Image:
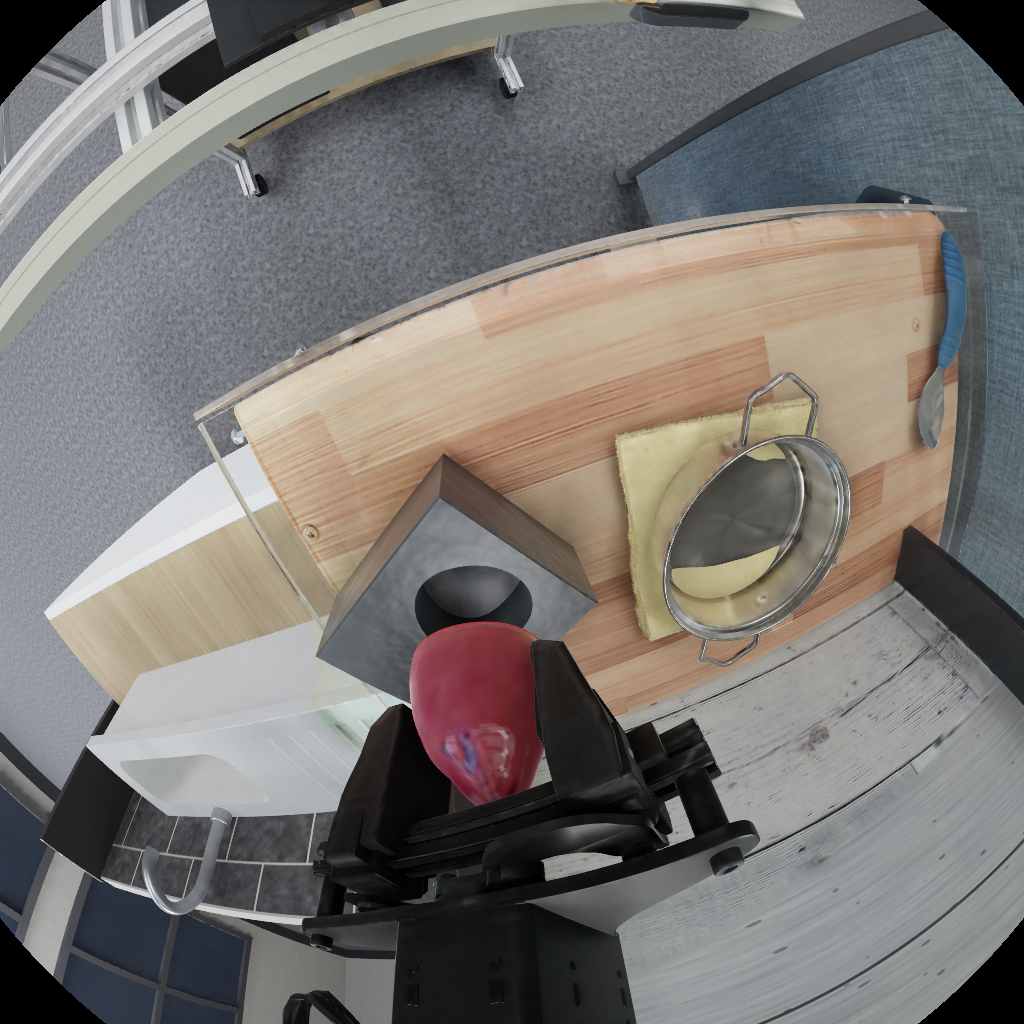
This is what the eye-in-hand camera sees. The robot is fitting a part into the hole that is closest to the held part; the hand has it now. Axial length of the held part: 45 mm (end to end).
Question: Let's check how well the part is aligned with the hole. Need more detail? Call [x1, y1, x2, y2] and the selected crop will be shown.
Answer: [330, 450, 690, 810]
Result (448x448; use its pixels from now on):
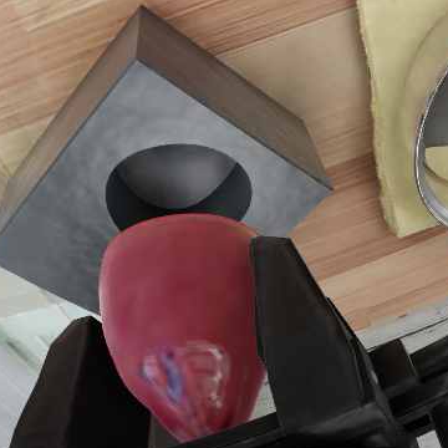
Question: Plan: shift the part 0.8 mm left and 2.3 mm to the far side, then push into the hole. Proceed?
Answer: Yes. It's already straight, so go ahead.
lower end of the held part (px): [186, 278]
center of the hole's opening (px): [178, 205]
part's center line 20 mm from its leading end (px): [192, 343]
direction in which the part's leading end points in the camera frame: [-0.11, -0.45, 0.88]
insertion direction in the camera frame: [-0.11, -0.43, 0.89]
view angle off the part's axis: 47.6 degrees
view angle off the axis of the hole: 38.8 degrees
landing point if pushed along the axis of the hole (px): [180, 199]
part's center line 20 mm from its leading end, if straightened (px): [191, 342]
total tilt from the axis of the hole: 1.3 degrees
